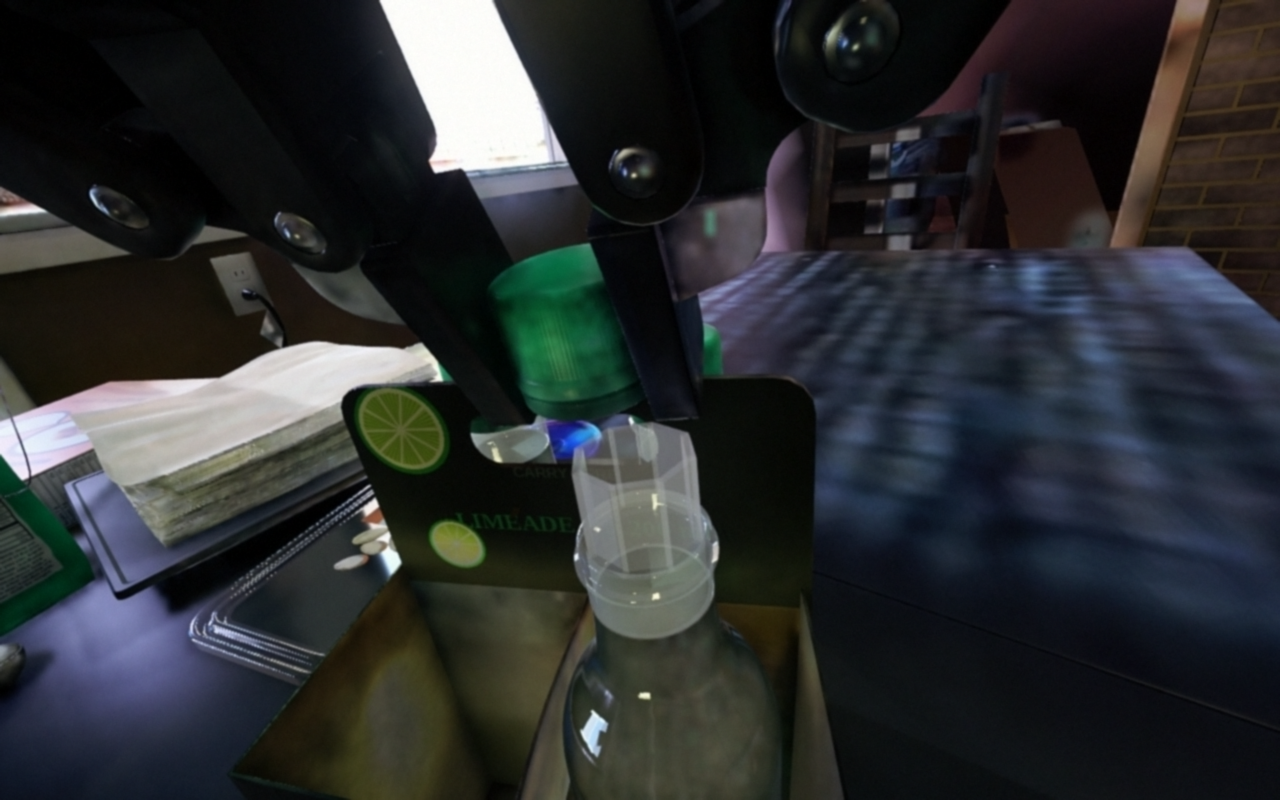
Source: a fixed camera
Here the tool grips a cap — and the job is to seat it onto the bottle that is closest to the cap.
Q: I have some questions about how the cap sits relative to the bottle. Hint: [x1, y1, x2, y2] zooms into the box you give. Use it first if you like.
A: [430, 180, 800, 550]
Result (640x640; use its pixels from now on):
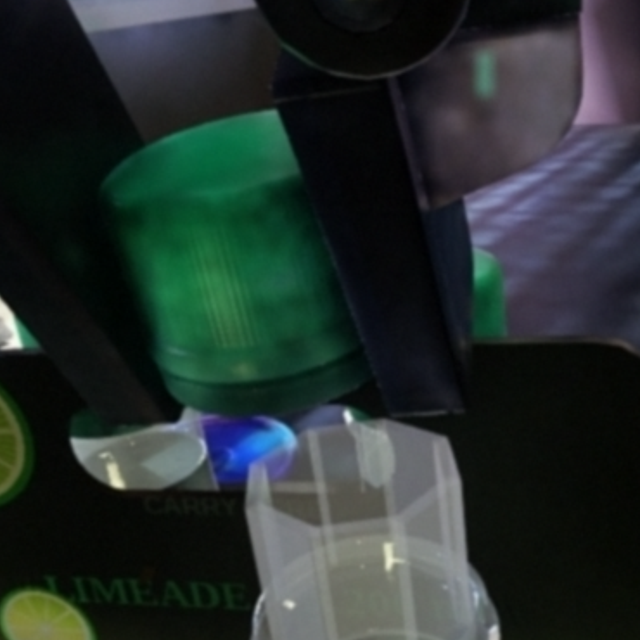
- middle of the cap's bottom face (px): (285,345)
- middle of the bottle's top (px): (349,470)
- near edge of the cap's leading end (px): (294,413)
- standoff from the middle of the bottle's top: 9 mm
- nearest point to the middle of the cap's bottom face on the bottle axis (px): (337,388)
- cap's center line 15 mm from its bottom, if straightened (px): (260,200)
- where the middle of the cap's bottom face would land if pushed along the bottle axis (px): (297,419)

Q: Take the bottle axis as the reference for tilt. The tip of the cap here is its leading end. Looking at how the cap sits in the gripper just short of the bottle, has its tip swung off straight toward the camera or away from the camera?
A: Its tip has swung 7° away from the camera.

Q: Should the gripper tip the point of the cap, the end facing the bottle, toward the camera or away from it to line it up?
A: Toward the camera

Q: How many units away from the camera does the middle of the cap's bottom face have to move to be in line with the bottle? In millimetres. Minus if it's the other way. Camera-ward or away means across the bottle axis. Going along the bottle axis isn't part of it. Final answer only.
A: -12

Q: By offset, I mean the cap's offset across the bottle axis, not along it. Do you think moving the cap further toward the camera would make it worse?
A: No

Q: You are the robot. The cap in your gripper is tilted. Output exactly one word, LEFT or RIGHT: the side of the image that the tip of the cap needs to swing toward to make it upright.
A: LEFT
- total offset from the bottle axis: 13 mm
